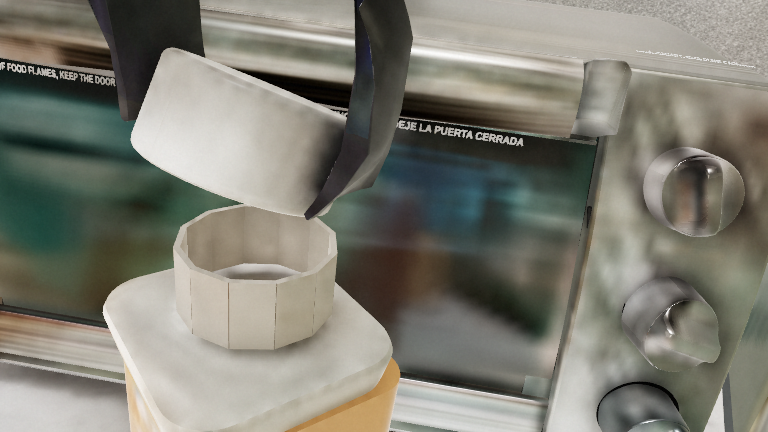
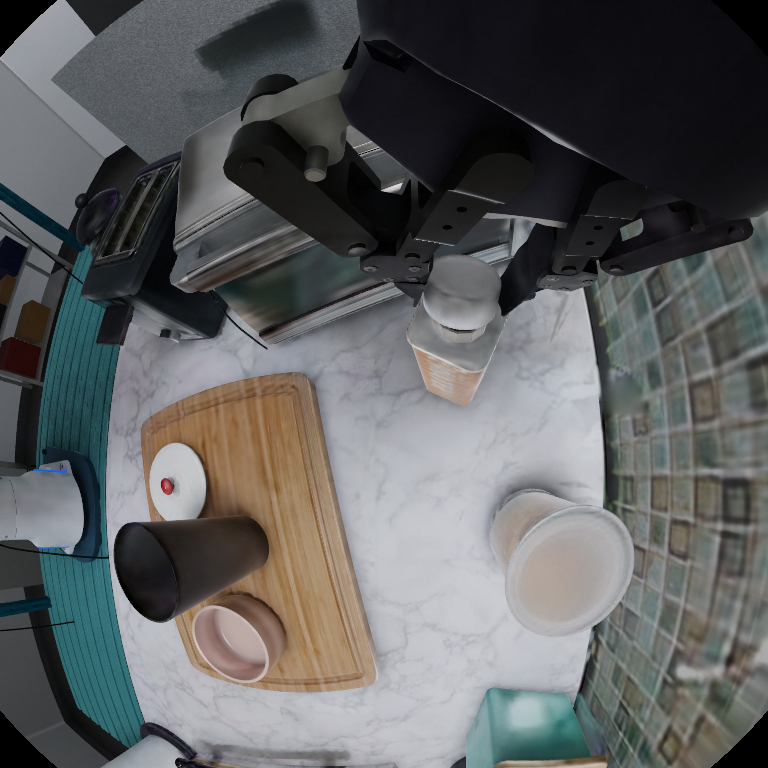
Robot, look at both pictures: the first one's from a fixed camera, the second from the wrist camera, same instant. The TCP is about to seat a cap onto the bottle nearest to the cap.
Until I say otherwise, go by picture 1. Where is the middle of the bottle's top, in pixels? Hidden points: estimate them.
[257, 239]

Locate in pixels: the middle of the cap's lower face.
[233, 178]

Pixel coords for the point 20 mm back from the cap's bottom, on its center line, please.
[267, 88]

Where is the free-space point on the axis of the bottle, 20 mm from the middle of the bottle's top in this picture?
[259, 159]

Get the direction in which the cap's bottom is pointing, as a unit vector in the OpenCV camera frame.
[-0.38, 0.91, 0.16]

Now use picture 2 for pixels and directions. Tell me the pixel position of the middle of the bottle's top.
[461, 306]

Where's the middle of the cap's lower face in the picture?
[459, 304]

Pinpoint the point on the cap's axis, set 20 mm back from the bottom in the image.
[464, 276]

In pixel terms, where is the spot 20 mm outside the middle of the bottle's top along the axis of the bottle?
[462, 291]

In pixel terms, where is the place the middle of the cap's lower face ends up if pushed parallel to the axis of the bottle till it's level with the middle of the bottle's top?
[459, 316]

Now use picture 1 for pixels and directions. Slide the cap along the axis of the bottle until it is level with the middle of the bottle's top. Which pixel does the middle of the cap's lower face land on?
[233, 248]

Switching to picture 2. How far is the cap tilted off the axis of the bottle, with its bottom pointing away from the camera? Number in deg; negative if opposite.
-23

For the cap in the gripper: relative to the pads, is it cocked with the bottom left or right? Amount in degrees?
0°

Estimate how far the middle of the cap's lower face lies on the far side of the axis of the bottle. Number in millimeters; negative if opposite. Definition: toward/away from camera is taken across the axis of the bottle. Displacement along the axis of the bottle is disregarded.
-6.5

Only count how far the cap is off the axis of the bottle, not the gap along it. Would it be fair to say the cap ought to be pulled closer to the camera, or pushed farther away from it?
pushed

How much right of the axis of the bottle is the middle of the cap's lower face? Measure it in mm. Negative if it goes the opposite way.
-1.3

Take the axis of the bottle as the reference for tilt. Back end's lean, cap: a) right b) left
a

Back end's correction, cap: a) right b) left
b

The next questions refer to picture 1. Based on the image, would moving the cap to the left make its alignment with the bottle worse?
Yes

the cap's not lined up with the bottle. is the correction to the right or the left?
to the right
